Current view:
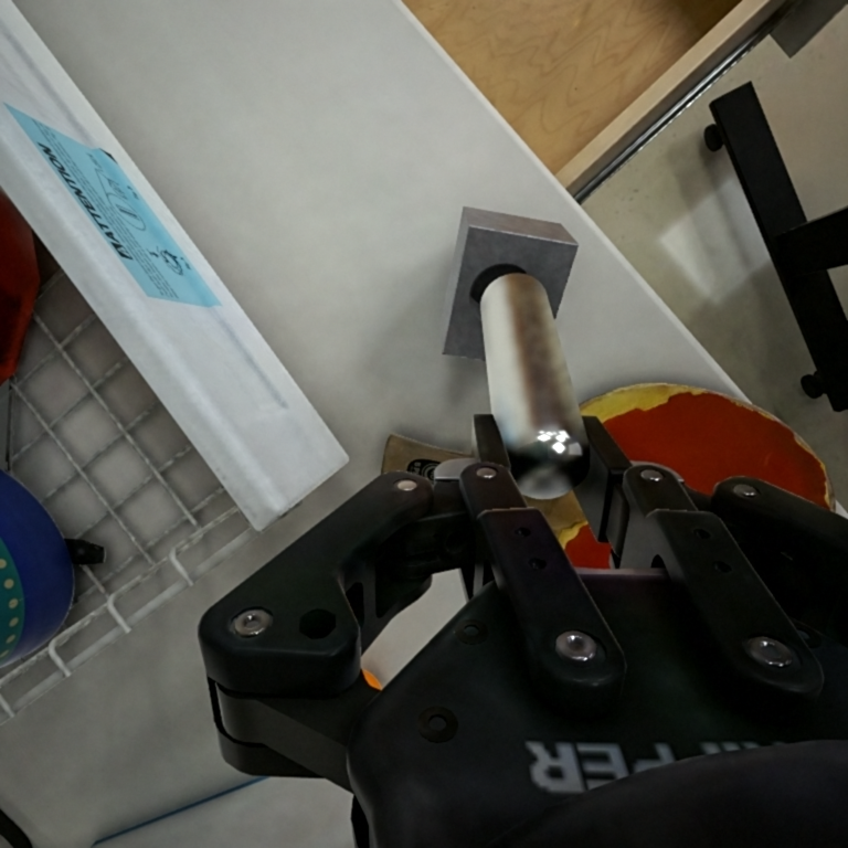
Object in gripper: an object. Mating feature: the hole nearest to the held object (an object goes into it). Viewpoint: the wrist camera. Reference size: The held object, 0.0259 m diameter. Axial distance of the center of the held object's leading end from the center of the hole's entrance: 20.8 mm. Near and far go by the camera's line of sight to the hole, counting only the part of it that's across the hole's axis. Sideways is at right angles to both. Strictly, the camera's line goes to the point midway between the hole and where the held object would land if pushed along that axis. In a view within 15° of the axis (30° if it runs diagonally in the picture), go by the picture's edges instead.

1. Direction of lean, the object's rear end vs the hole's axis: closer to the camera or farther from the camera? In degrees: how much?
Farther, 9°
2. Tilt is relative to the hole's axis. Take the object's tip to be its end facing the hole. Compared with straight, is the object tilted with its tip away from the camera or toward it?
It's tilted with its tip toward the camera.
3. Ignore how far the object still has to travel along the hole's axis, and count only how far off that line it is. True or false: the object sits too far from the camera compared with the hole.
False
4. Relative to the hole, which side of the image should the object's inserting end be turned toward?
Left
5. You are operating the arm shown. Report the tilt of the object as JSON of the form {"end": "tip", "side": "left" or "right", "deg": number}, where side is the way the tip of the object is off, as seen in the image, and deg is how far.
{"end": "tip", "side": "right", "deg": 5}
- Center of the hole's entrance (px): [501, 296]
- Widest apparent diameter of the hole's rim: 68 px
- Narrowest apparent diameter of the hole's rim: 62 px
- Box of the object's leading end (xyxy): [480, 271, 546, 329]
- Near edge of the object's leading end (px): [503, 273]
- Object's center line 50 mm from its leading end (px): [528, 381]
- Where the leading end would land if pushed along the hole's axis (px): [506, 284]
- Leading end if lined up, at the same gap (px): [508, 314]
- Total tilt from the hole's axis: 10°
